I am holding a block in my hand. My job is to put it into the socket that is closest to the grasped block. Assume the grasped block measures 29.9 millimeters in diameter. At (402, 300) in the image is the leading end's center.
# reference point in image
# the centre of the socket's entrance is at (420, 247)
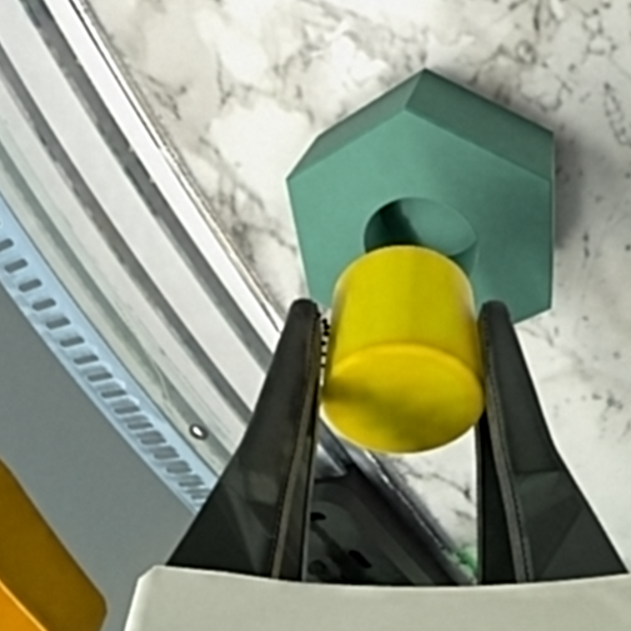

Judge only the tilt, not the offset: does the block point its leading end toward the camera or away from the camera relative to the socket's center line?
away
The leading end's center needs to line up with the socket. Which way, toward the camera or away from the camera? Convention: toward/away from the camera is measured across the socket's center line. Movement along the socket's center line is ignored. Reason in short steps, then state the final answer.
Leading end at (402, 300), socket at (420, 247)
Gap along the axis ≈ 37.5 mm
Pushed straight in, it lands at (432, 212)
Its miss has a component of 37.8 px toward the camera
Scale that way ≈ 3.13 px/mm
Offset = 37.8 / 3.13 = 12.1 mm
Answer: away
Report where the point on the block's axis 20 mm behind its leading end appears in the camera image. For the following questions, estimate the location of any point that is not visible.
(403, 365)
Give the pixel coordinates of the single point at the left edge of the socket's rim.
(364, 229)
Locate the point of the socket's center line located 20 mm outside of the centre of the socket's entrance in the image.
(405, 292)
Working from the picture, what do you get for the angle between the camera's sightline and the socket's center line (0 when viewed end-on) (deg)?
36
